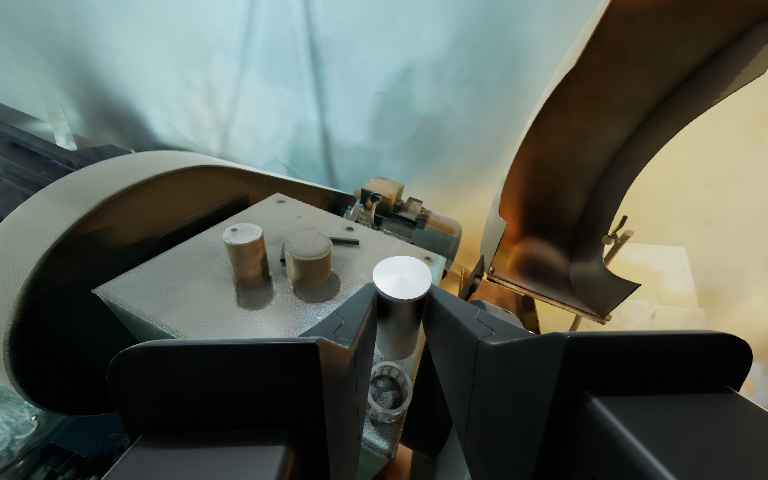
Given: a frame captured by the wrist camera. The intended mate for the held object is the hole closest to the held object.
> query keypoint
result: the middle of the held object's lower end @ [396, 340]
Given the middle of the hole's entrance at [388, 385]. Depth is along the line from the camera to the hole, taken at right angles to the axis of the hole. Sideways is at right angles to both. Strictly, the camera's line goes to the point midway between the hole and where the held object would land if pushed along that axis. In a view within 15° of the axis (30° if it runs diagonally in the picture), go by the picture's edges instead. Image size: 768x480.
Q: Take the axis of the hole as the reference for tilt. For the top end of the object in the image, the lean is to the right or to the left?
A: left
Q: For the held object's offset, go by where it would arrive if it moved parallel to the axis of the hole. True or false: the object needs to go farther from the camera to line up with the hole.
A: False
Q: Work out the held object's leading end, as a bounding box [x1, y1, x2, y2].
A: [376, 322, 416, 360]
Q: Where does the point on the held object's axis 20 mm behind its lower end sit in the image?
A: [398, 315]
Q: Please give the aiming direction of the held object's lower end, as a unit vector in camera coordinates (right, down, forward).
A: [-0.02, 0.79, 0.61]
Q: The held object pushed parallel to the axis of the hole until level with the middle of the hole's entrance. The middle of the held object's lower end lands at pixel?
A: [387, 361]
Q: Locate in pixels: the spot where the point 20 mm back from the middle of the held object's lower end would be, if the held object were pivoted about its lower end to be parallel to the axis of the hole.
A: [406, 316]
